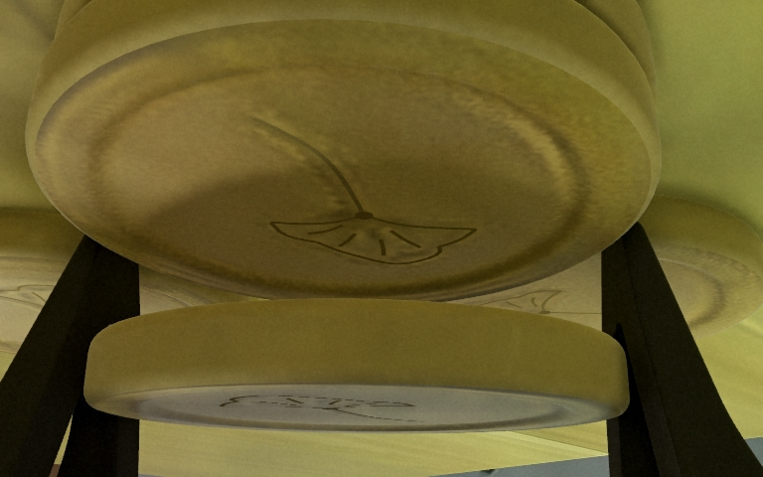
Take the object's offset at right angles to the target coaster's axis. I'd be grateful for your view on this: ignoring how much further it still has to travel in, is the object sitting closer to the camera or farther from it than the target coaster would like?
farther

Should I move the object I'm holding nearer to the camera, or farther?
I should move it nearer.

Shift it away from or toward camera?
Toward

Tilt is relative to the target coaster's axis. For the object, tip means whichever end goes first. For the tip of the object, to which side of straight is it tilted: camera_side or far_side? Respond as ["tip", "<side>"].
["tip", "camera_side"]

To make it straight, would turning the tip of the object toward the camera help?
No

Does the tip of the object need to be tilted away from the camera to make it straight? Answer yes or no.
yes

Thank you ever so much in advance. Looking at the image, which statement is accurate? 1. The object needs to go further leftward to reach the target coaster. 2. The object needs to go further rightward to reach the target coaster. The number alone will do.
1

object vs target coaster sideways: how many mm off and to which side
2 mm, right

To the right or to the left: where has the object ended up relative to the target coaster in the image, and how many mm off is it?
To the right, 2 mm
